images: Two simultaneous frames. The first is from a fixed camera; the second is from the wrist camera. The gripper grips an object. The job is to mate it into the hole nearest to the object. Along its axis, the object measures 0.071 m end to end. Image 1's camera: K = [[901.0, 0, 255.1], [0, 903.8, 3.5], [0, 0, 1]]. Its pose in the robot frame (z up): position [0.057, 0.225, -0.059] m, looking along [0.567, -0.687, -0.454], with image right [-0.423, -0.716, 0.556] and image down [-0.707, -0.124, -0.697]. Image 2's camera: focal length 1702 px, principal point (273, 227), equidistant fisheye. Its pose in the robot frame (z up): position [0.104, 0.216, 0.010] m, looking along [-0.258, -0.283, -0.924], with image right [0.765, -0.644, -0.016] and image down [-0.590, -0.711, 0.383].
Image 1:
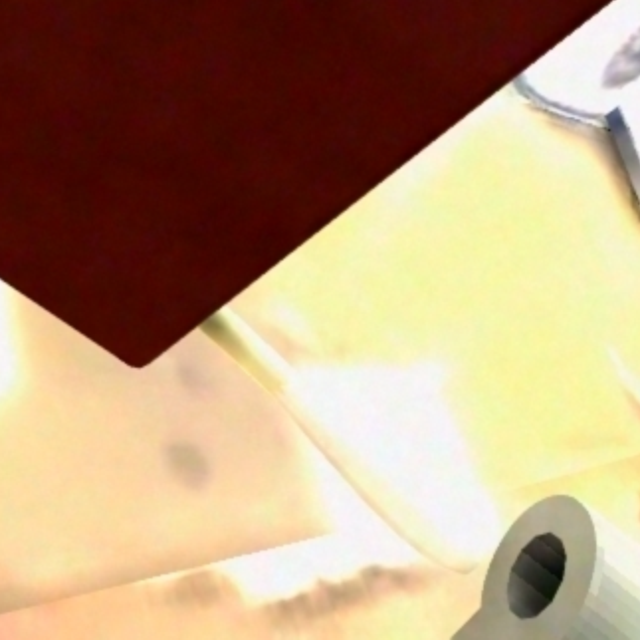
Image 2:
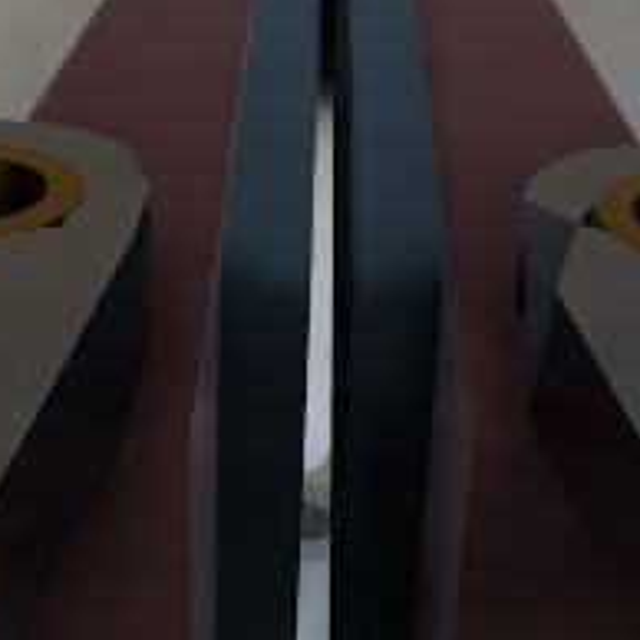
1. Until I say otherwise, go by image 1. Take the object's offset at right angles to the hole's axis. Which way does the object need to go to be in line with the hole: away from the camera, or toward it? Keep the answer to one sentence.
It needs to go toward the camera.
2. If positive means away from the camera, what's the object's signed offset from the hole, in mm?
+2.1 mm
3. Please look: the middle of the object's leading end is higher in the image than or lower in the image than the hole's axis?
lower
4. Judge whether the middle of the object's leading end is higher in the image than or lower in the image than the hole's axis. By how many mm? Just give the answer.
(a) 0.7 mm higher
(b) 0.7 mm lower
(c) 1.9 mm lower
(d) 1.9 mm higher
c
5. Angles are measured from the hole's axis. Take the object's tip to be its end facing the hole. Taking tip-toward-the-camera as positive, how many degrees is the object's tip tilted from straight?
-15 degrees
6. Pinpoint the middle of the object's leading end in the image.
(475, 562)
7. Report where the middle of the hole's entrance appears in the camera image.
(535, 574)
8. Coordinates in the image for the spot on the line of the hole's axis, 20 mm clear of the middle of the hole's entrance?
(322, 409)
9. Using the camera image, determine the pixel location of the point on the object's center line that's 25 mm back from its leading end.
(255, 357)
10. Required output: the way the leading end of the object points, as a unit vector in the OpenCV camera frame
[0.66, 0.71, 0.24]
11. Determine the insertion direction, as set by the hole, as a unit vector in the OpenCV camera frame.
[0.79, 0.62, 0.02]
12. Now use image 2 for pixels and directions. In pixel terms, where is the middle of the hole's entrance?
(297, 518)
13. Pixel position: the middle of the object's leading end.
(305, 466)
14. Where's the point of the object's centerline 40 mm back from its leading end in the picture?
(325, 37)
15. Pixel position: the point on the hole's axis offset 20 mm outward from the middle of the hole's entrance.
(340, 298)
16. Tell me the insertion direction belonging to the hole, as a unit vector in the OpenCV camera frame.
[-0.16, 0.91, 0.38]
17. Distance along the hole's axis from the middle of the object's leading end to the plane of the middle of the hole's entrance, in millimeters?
3.3 mm
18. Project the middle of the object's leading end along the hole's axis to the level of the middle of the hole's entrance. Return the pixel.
(298, 500)
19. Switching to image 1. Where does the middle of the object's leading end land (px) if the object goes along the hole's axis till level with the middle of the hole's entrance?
(509, 588)
